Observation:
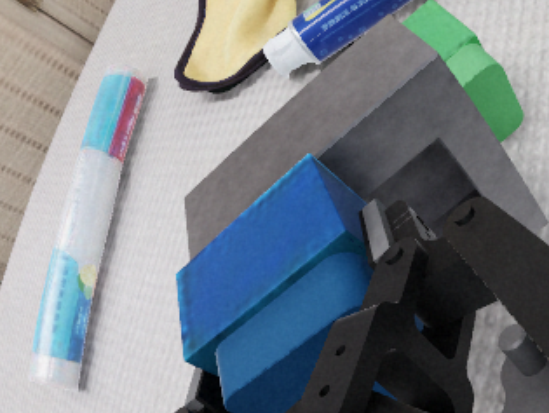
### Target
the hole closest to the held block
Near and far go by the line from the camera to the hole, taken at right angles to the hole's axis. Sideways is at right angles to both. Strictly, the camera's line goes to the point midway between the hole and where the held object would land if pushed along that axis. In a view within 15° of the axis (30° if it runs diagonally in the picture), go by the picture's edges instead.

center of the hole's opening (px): [413, 243]
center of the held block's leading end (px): [301, 261]
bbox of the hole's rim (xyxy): [296, 136, 511, 323]
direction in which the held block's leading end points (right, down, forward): [-0.22, -0.61, 0.76]
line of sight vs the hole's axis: 47 degrees
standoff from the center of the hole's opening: 4.1 mm
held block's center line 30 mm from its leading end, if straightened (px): [323, 323]
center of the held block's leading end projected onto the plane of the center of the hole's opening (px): [299, 253]
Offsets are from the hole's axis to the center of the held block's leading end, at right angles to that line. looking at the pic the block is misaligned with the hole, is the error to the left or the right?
to the left
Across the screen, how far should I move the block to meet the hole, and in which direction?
40.2 mm to the right
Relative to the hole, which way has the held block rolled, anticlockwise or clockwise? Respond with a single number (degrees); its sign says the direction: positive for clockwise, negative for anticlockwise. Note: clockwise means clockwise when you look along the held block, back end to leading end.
-1
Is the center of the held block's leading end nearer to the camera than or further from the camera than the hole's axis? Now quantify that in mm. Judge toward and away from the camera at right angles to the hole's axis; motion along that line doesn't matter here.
nearer, 20.7 mm
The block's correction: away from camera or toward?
Away from the camera.
